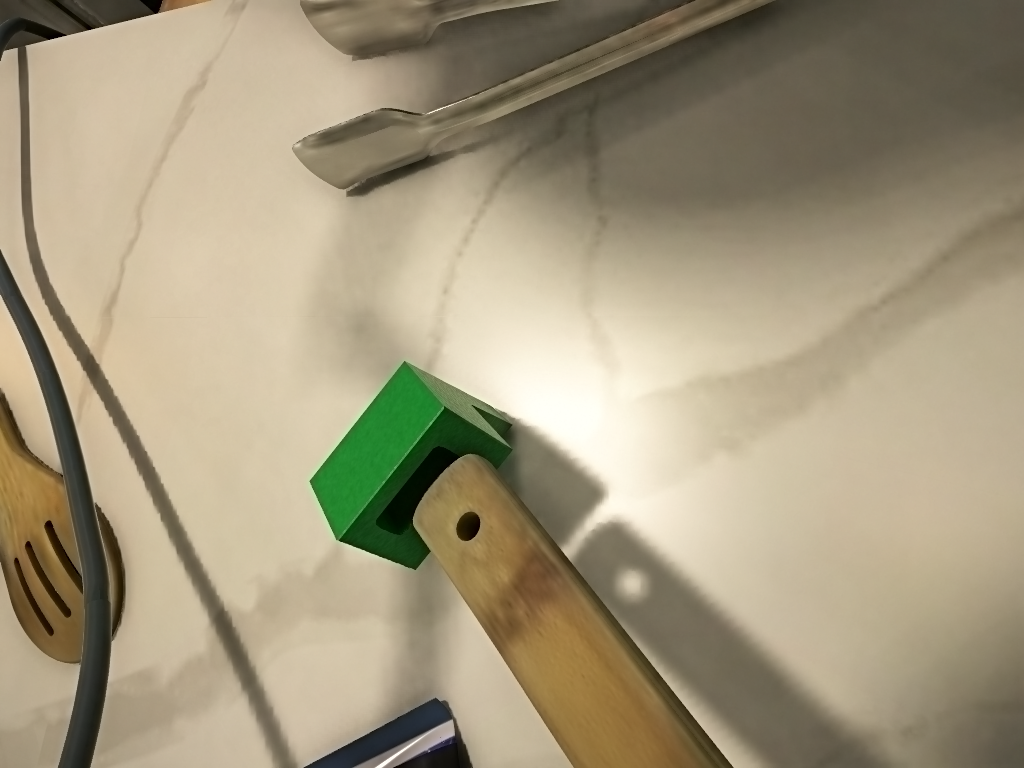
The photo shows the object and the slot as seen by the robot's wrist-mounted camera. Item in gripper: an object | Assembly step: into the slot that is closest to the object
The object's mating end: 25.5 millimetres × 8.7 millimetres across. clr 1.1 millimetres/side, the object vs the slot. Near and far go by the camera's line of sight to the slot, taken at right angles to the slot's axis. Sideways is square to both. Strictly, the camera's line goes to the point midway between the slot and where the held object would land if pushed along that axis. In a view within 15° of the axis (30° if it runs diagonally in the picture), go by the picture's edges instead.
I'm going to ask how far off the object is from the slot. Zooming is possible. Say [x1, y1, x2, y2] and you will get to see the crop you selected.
[170, 298, 640, 768]
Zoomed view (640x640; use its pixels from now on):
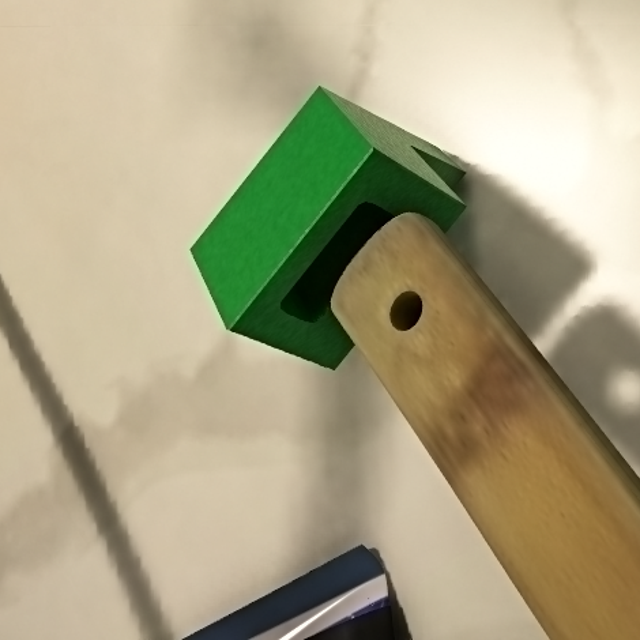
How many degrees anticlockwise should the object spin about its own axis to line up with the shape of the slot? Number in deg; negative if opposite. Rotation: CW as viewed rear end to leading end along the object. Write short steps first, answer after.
Across its leading end, its midline runs from [342, 287] to [401, 218]
Matched to the slot, that would run from [342, 287] to [401, 218]
So it's rolled about 0°
So: 0
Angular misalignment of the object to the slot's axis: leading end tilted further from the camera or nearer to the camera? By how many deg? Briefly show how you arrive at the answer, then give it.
If it were straight, the object would be seen about 43° from end-on
It's seen about 49° from end-on
Its rear end leans 49 - 43 = 6° further from the camera, so its leading end points nearer to the camera
So: nearer, 6°
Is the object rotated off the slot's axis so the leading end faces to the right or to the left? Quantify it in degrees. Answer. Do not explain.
0°
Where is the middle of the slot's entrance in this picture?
[339, 263]
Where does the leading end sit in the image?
[371, 252]
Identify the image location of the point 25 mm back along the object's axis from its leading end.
[435, 338]
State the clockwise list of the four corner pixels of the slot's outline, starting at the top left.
[364, 197], [401, 219], [315, 325], [275, 308]
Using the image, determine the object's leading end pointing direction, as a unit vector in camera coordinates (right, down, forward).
[-0.52, -0.51, 0.69]
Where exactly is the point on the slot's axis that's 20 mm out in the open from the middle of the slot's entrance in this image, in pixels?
[381, 325]
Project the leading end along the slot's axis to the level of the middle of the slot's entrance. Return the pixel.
[366, 245]
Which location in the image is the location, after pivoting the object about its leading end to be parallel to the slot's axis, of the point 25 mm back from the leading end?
[429, 331]
